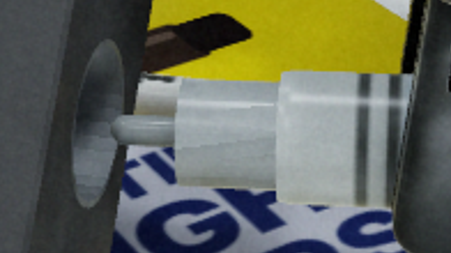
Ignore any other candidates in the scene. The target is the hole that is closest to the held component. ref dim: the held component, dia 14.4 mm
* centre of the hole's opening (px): (99, 123)
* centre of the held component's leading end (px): (111, 129)
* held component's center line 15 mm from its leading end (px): (247, 135)
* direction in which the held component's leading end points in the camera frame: [-0.99, -0.03, 0.11]
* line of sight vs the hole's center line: 73°
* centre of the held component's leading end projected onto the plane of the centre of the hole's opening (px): (99, 128)

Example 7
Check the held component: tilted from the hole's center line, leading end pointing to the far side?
no

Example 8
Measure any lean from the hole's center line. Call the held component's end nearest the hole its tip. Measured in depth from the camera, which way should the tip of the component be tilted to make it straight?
Away from the camera

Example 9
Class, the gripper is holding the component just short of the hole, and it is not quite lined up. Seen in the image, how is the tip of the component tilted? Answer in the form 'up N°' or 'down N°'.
down 5°

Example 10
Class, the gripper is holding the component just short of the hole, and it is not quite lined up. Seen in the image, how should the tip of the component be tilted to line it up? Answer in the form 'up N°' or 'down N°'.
up 5°

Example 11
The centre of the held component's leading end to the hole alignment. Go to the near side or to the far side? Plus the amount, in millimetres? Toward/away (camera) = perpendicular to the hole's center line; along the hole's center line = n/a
0.5 mm to the near side
